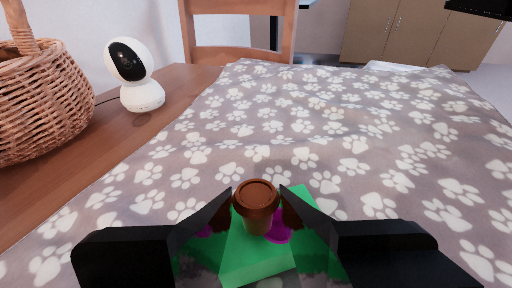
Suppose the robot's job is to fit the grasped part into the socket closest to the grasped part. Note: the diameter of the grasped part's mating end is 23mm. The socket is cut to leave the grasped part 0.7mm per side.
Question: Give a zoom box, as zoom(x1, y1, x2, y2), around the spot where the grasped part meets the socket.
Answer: zoom(200, 150, 320, 270)
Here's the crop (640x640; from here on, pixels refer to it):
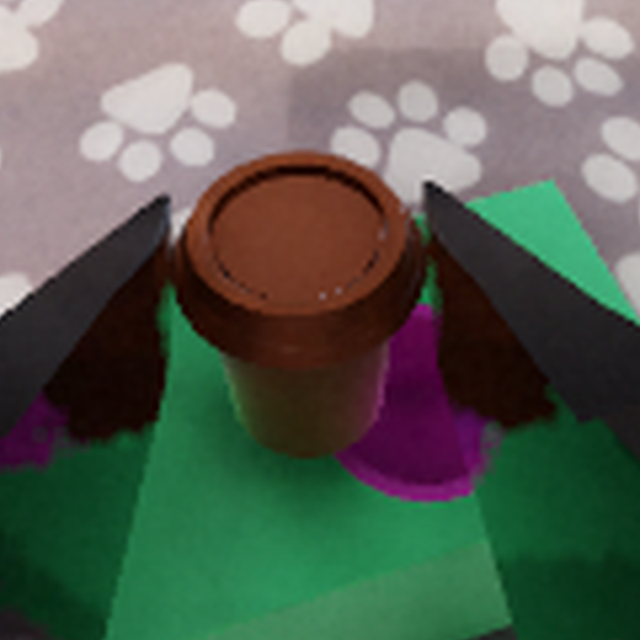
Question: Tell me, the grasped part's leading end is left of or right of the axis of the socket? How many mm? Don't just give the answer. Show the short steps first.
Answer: Bottom at (308, 396), socket at (420, 395)
Gap along the axis ≈ 2.5 mm
Pushed straight in, it lands at (309, 406)
Its miss has a component of 110.9 px left
Scale that way ≈ 7.39 px/mm
Offset = 110.9 / 7.39 = 15.0 mm
Answer: Left, 15.0 mm
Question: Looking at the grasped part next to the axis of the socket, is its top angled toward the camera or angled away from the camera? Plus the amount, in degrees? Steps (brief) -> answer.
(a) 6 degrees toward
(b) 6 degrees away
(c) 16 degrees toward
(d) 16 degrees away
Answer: If it were straight, the grasped part would be seen about 30° from end-on
It's seen about 36° from end-on
Its top leans 36 - 30 = 6° away from the camera, so its bottom points toward the camera
Answer: b
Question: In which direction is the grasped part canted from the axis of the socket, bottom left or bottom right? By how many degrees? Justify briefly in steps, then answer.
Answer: Bottom at (308, 396)
30 mm back along its center line: (297, 239)
If it were straight, that would be at (299, 259)
The difference has a component of 3.0 px left
At about 8.48 px/mm, that's 3.0 / 8.48 = 0.4 mm
Its top leans asin(0.4 / 30) = 1° that way, so its bottom points right
Answer: Right, 1 degree
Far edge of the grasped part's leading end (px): (311, 334)
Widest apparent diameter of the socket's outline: 184 px
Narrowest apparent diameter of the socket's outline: 166 px
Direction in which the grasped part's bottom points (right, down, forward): [0.05, 0.84, 0.55]
